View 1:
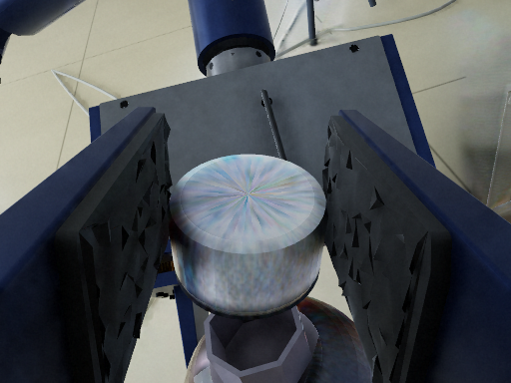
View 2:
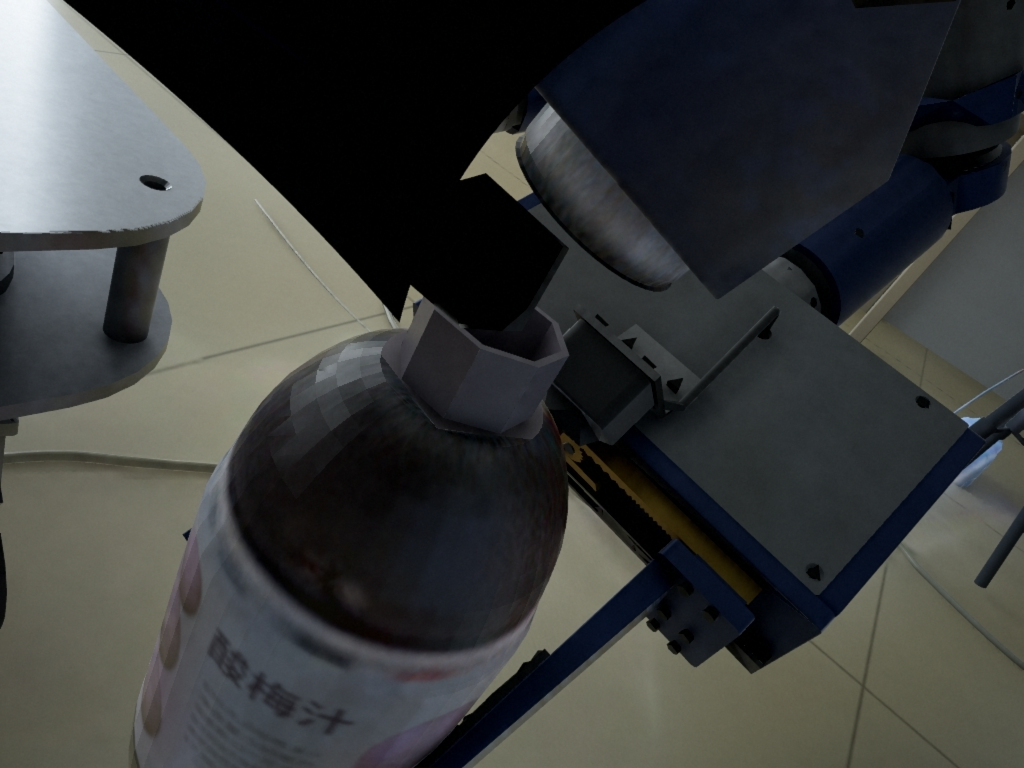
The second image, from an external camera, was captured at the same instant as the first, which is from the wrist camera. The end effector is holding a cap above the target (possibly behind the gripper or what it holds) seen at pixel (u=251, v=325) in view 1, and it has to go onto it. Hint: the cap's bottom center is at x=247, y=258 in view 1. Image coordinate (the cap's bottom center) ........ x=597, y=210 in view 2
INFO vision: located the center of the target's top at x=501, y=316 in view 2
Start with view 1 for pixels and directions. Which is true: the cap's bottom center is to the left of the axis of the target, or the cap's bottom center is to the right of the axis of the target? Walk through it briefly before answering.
Bottom at x=247, y=258, target at x=251, y=325
Gap along the axis ≈ 23.9 mm
Pushed straight on, it lands at x=269, y=315
Its miss has a component of 21.0 px right
Scale that way ≈ 3.92 px/mm
Offset = 21.0 / 3.92 = 5.4 mm
Answer: right
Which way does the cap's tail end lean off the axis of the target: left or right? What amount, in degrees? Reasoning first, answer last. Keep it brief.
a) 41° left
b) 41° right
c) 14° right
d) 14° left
Bottom at x=247, y=258
10 mm back along its center line: x=247, y=225
If it were straight, that would be at x=235, y=228
The difference has a component of 11.8 px right
At about 4.84 px/mm, that's 11.8 / 4.84 = 2.4 mm
Its tail end leans asin(2.4 / 10) = 14° that way, so its bottom points left
Answer: c
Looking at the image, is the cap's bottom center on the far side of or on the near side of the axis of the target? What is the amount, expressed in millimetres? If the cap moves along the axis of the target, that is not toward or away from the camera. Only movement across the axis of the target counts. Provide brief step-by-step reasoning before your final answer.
View 1: bottom at x=247, y=258, target at x=251, y=325
View 2: bottom at x=597, y=210, target at x=501, y=316
Let g be the gap along the axis, d the offset away from view 1's camera, and s the offset to the right in view 1
s ≈ 5.3 mm
In view 1 it looks 13.1 mm out along the axis: 0.55 g + 0.84 d - 0.03 s = 13.1
In view 2 it looks 21.1 mm out along the axis: 0.9 g + 0.42 d - 0.11 s = 21.1
Solving: g = 24.1 mm, d = 0.0 mm
Answer: 0.0 mm
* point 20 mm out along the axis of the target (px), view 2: x=556, y=214
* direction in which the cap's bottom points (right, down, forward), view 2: [-0.62, 0.58, 0.54]
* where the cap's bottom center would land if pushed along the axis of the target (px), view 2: x=527, y=333
